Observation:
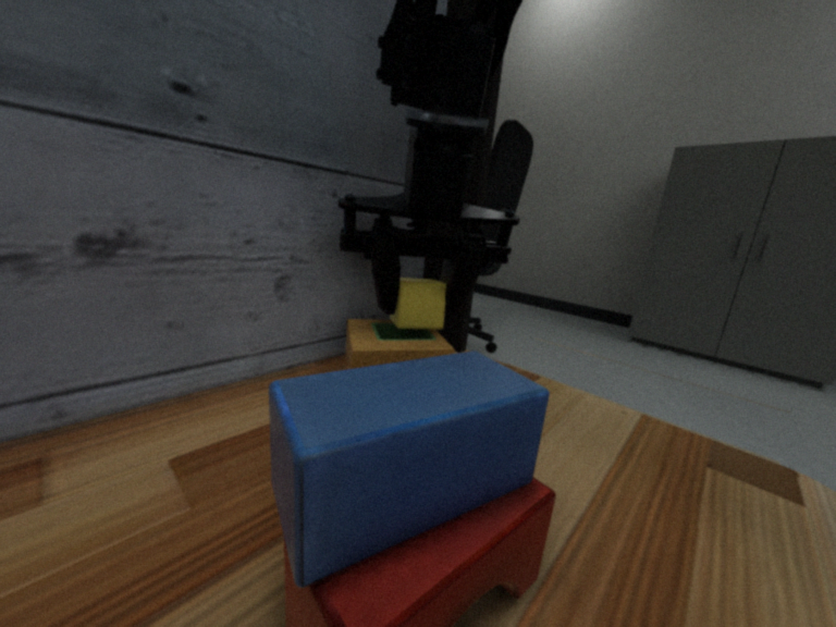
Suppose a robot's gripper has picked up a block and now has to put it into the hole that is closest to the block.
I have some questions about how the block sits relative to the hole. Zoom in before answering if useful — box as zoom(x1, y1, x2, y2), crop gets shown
zoom(350, 240, 480, 370)
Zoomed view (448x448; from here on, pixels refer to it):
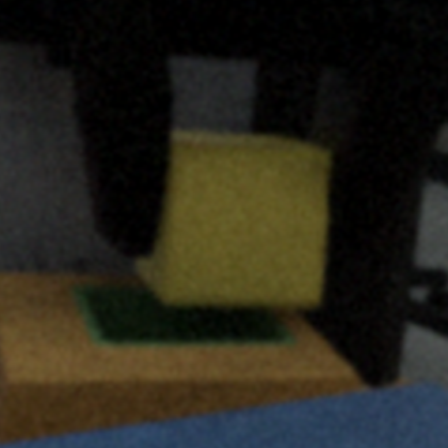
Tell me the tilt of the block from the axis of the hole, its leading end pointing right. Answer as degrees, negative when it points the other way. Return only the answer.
0
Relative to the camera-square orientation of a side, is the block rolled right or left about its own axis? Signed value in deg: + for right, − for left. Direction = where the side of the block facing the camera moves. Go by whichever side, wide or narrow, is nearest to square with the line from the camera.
15
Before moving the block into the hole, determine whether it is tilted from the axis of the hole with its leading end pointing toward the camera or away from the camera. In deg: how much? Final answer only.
5 deg toward
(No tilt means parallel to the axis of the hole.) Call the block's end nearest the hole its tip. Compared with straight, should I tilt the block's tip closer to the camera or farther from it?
Farther from the camera.
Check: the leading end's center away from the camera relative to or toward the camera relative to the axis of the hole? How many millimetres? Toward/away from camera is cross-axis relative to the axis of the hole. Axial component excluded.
Can't tell exactly from this view: somewhere between 6.0 mm away and 17.0 mm away. I'd look again from closer, or from another side.
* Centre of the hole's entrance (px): [179, 313]
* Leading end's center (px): [224, 292]
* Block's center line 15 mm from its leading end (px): [230, 216]
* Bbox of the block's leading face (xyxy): [135, 275, 321, 310]
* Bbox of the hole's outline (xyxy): [80, 288, 287, 342]
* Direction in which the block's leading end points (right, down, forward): [-0.08, 0.98, 0.17]
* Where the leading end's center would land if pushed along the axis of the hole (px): [223, 299]
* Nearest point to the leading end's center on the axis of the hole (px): [179, 306]
